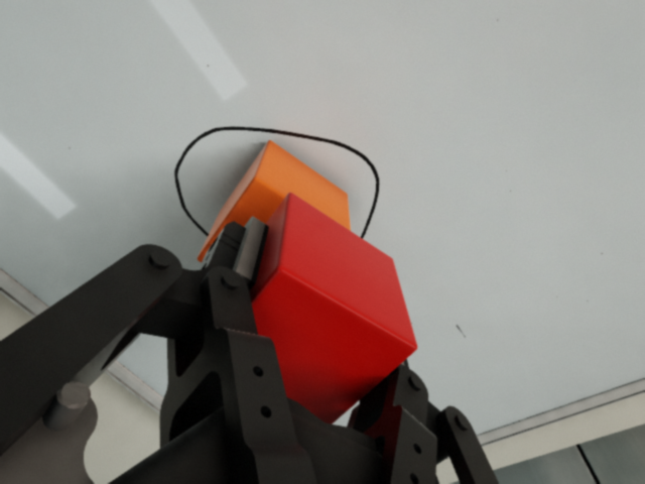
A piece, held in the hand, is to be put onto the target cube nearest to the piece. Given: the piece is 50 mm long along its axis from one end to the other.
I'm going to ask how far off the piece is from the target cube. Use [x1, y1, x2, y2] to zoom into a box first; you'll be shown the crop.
[120, 50, 460, 390]
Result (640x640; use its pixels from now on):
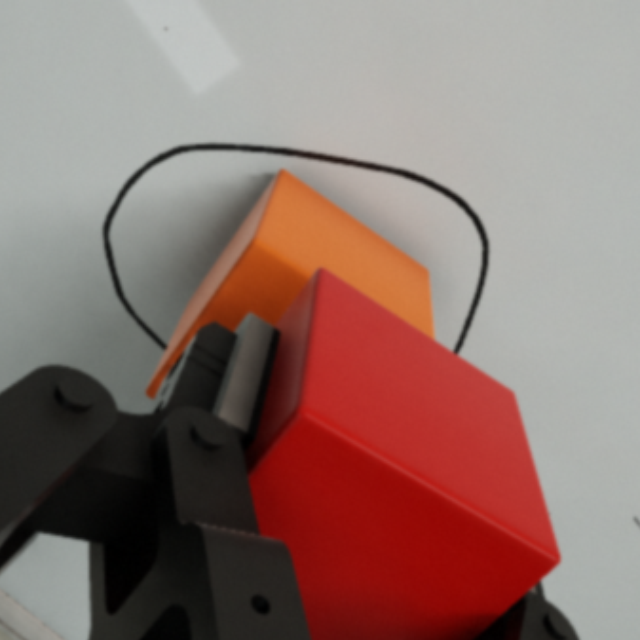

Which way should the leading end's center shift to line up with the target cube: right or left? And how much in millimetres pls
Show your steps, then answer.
Leading end at x=352, y=413, target cube at x=288, y=379
Gap along the axis ≈ 15.7 mm
Pushed straight on, it lands at x=355, y=373
Its miss has a component of 65.4 px right
Scale that way ≈ 4.33 px/mm
Offset = 65.4 / 4.33 = 15.1 mm
Final answer: 15.1 mm left

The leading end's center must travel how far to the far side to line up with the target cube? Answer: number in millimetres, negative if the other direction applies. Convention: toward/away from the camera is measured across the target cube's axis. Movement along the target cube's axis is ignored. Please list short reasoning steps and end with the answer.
Leading end at x=352, y=413, target cube at x=288, y=379
Gap along the axis ≈ 15.7 mm
Pushed straight on, it lands at x=355, y=373
Its miss has a component of 15.1 px to the near side
Scale that way ≈ 3.62 px/mm
Offset = 15.1 / 3.62 = 4.2 mm
Final answer: 4.2

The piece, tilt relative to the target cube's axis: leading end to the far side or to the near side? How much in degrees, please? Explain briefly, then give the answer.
Leading end at x=352, y=413
50 mm back along its center line: x=344, y=588
If it were straight, that would be at x=337, y=593
The difference has a component of 5.7 px to the near side
At about 4.38 px/mm, that's 5.7 / 4.38 = 1.3 mm
Its rear end leans asin(1.3 / 50) = 1° that way, so its leading end points to the far side
Final answer: 1° to the far side

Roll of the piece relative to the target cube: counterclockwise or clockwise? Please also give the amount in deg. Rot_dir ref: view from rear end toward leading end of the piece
0°

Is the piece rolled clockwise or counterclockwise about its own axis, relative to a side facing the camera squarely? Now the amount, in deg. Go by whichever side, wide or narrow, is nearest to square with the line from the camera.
33° clockwise

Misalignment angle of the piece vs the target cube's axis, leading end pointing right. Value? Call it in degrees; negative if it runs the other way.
-1
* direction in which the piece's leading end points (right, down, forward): [-0.01, -0.50, 0.86]
